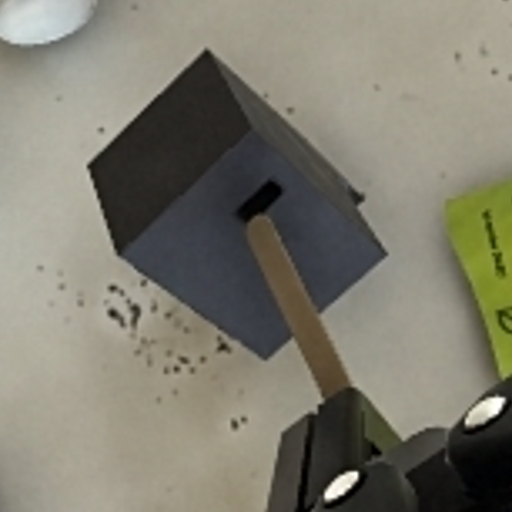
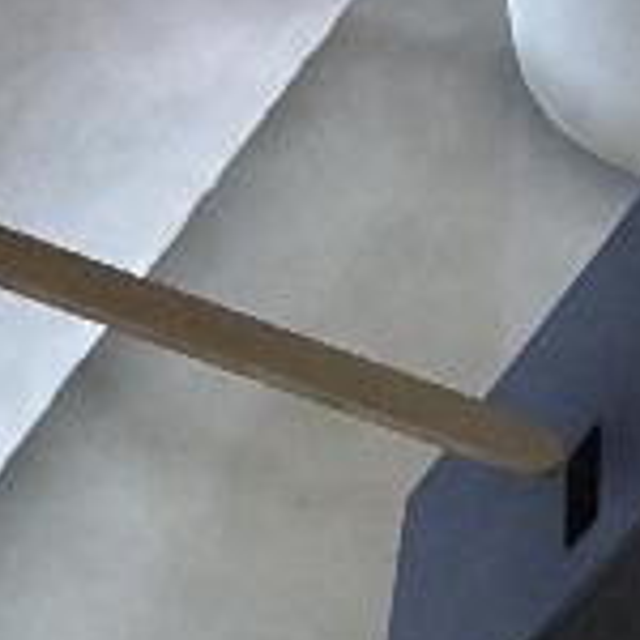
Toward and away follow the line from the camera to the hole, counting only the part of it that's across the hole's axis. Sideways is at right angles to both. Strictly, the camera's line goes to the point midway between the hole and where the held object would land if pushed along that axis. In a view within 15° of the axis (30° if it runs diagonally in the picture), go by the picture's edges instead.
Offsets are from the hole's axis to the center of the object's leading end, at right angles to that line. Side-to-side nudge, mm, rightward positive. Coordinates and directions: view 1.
2.5 mm

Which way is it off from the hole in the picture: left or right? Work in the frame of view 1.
Left

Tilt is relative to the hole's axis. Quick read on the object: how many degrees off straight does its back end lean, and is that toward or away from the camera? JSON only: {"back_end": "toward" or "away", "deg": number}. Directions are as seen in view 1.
{"back_end": "away", "deg": 10}

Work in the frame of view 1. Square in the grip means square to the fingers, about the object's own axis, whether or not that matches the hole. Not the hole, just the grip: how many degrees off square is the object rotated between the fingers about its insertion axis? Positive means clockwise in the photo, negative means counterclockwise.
-11°

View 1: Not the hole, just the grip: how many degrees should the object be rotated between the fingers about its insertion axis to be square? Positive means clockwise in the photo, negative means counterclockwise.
11°

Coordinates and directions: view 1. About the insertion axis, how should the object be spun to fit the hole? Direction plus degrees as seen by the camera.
CW 8°

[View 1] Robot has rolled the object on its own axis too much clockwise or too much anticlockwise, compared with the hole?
anticlockwise

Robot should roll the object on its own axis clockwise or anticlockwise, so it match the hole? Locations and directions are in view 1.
clockwise

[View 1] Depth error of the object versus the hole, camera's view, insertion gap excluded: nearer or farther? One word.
farther
